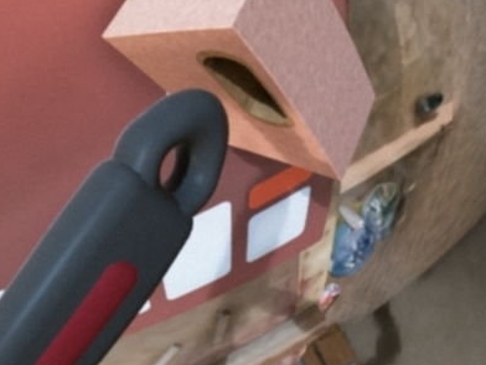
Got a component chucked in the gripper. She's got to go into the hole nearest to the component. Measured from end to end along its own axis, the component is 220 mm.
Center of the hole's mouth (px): (247,91)
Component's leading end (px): (212,95)
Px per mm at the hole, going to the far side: 1.5
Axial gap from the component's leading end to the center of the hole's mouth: 5.8 mm
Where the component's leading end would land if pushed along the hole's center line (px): (222,76)
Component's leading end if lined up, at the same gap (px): (237,111)
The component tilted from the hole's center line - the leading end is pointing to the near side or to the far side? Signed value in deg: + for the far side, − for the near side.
5
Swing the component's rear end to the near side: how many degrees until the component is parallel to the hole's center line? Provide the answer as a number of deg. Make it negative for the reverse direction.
-5
